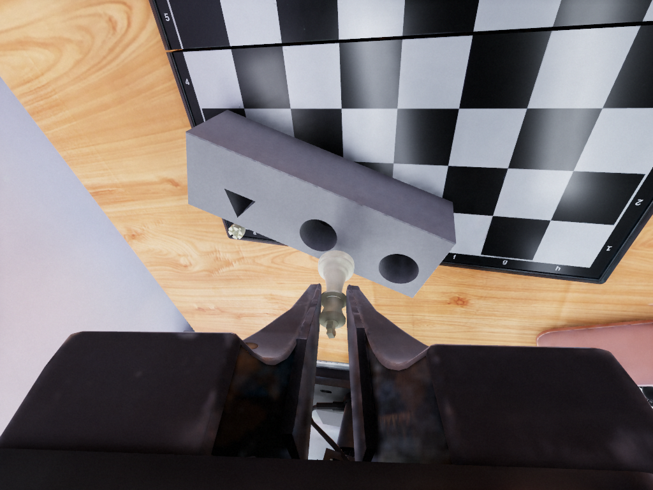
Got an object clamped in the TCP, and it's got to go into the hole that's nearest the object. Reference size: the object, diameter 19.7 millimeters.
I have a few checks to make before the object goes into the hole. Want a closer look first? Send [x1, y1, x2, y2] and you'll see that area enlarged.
[220, 170, 420, 370]
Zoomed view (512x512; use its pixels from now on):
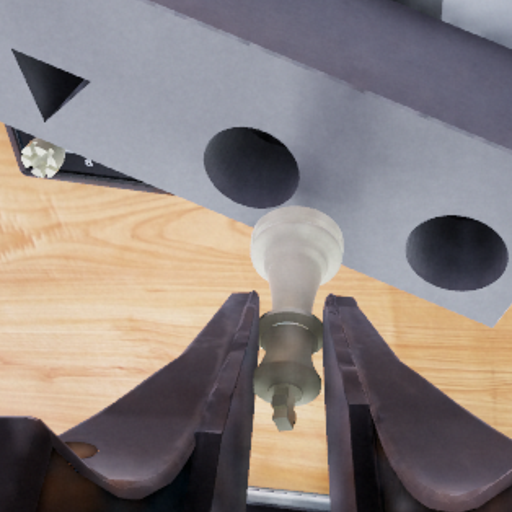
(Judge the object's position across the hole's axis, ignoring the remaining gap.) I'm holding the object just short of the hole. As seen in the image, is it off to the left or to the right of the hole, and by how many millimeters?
To the right, 15.9 mm
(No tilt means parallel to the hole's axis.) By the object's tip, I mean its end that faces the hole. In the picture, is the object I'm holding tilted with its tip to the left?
Yes
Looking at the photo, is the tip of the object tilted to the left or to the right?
To the left.
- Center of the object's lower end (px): (297,239)
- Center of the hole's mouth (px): (250,169)
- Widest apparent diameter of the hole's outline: 100 px
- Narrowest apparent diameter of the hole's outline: 76 px
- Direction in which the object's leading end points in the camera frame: [0.08, -0.63, 0.77]
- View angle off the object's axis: 43°
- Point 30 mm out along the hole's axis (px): (208,254)
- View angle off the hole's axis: 41°
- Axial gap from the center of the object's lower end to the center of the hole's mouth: 17.4 mm
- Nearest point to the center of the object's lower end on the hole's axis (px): (227,216)
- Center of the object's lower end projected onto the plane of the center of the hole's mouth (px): (316,190)
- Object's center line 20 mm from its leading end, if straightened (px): (272,306)
